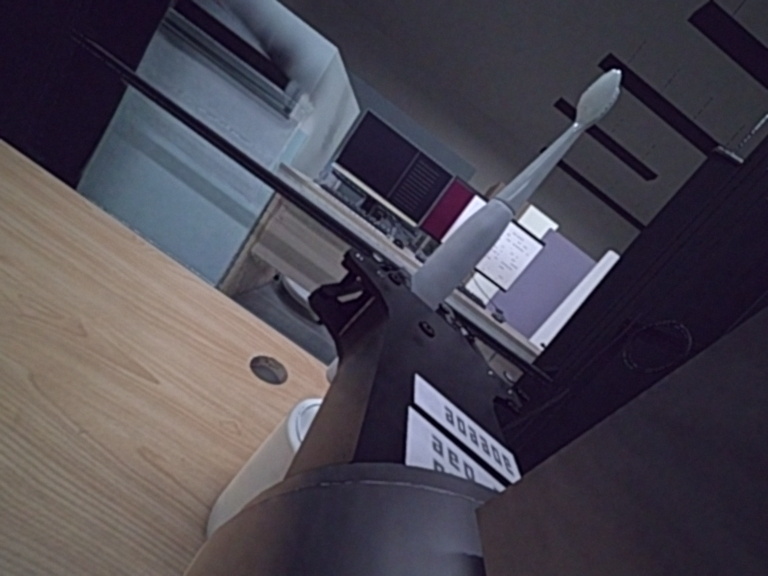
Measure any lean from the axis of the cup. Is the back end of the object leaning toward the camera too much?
No
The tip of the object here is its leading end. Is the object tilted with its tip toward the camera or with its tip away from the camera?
It's tilted 2° with its tip toward the camera.
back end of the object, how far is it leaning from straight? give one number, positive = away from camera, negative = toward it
+2°
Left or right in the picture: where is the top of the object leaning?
Right
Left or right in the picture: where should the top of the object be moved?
Left
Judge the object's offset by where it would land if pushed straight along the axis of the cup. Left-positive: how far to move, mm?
-18 mm
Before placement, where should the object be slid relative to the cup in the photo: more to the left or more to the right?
It should be slid more to the right.
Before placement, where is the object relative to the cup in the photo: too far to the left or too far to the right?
It's too far to the left.
